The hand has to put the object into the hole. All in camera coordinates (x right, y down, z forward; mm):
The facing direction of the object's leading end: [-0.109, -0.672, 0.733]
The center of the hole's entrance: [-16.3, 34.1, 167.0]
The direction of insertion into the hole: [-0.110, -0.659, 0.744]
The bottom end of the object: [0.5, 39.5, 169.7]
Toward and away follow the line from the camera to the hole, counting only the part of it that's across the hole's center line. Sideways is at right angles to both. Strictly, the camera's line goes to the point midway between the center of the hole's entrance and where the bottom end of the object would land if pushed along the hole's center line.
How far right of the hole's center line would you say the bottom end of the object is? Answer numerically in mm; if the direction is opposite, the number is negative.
16.4
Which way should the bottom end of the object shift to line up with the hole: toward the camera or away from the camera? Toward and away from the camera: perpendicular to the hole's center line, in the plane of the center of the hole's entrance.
toward
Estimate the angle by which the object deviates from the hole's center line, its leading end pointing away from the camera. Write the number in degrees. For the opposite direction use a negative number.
-1.0
